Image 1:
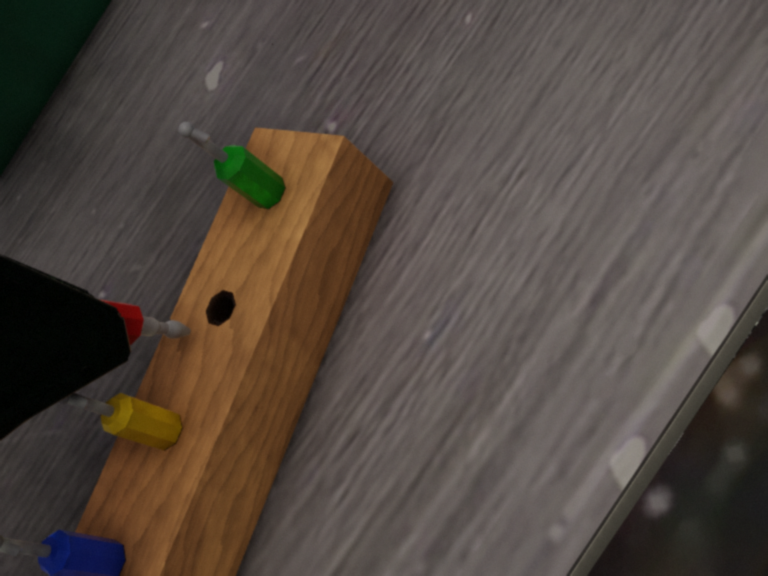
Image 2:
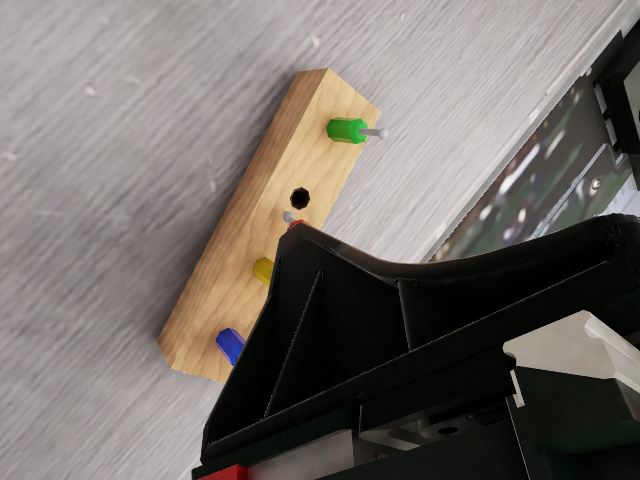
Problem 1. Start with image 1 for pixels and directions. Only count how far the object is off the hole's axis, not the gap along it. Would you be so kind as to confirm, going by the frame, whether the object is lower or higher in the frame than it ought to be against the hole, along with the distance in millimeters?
Lower, 8.6 mm
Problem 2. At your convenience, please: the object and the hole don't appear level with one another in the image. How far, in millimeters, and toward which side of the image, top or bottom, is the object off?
Toward the bottom, 8.6 mm
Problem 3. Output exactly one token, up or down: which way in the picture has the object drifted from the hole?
down
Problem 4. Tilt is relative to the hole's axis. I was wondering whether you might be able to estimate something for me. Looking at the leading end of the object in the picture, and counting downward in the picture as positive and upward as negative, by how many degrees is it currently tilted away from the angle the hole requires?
-14°
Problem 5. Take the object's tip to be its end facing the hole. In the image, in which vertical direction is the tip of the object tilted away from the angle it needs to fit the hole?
Up
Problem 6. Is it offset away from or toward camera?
Away
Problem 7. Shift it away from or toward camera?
Toward
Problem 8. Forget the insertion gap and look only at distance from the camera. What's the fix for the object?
Move it toward the camera.
